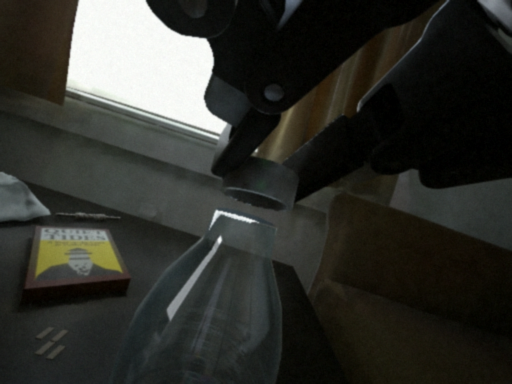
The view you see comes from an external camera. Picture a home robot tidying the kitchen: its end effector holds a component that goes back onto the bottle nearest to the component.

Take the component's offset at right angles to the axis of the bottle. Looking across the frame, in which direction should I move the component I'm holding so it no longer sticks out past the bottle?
To the left.
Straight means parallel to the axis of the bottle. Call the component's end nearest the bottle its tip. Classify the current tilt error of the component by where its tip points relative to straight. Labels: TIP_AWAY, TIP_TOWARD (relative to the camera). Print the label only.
TIP_TOWARD
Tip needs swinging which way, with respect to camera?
Away from the camera.
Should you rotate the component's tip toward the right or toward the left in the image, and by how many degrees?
Toward the left, 2°
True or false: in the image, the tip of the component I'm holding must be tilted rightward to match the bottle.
False
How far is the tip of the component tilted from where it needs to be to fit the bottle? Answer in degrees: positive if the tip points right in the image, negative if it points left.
+2°
